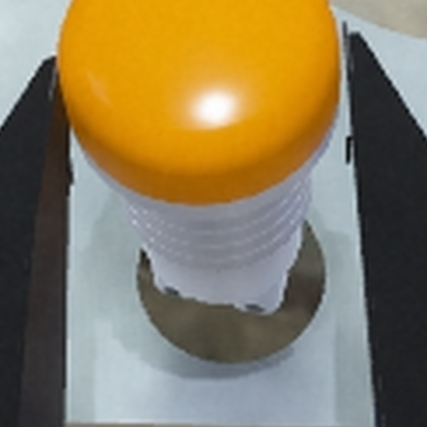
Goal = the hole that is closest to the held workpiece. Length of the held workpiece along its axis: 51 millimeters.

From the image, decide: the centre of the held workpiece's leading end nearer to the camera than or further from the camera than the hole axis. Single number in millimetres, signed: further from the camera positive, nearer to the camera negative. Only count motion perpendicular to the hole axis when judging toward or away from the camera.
-0.2
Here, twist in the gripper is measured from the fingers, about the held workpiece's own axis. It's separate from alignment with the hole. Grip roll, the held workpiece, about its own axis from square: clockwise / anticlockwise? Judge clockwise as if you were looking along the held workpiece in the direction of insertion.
Clockwise
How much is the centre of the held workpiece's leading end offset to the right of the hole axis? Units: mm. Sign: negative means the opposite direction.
-0.3
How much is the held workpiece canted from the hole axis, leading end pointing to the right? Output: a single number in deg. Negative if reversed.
0
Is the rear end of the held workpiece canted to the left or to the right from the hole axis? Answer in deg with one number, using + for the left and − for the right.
0
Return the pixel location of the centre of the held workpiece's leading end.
[226, 262]
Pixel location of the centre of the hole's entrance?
[230, 271]
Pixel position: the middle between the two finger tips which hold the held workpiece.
[199, 50]
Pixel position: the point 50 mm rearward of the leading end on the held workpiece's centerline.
[194, 26]
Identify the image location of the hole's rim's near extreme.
[241, 363]
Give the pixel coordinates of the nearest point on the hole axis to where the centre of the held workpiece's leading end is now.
[229, 261]
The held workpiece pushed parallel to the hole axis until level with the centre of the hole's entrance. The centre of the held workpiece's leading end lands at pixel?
[228, 273]
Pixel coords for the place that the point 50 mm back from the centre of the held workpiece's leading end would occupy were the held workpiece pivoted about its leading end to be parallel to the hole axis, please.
[197, 22]
